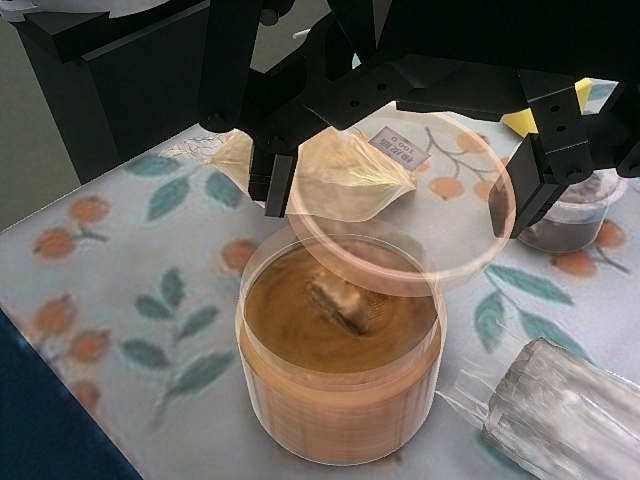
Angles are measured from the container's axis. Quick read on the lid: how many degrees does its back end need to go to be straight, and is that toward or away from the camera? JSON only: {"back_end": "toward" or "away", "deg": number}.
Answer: {"back_end": "away", "deg": 7.4}
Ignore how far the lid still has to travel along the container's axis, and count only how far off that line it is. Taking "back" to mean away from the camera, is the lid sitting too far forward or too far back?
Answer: too far back
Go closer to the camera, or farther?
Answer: Closer.
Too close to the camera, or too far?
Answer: Too far.
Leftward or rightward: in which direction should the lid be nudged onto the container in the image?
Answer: Leftward
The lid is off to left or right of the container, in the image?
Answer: Right
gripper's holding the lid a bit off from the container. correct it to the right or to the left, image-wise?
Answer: to the left
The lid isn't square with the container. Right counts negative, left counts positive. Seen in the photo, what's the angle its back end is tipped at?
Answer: -9.5°
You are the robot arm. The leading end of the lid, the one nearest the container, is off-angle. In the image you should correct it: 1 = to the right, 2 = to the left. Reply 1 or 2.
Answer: 1
